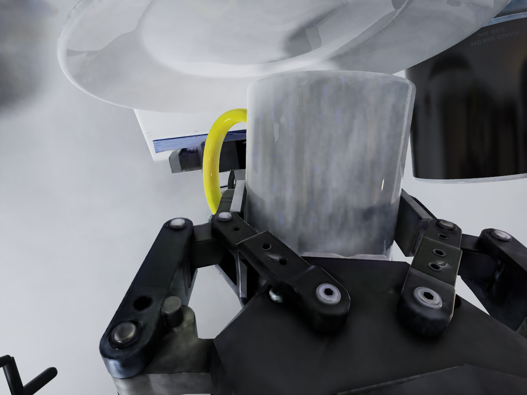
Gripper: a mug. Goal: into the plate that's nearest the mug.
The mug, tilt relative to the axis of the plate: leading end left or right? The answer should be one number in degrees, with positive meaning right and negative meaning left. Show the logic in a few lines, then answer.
Leading end at [326, 88]
50 mm back along its center line: [319, 184]
If it were straight, that would be at [338, 184]
The difference has a component of 18.7 px left
At about 1.89 px/mm, that's 18.7 / 1.89 = 9.9 mm
Its tail end leans asin(9.9 / 50) = 11° that way, so its leading end points right
=> 11
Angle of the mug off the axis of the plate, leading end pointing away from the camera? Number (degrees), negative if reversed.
-2
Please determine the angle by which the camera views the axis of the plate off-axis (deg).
74
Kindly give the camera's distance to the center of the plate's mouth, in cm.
15.8 cm
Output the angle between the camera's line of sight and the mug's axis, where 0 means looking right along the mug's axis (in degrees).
80
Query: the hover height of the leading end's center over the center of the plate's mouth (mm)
12.9
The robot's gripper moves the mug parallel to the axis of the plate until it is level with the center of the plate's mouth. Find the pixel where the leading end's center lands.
[323, 61]
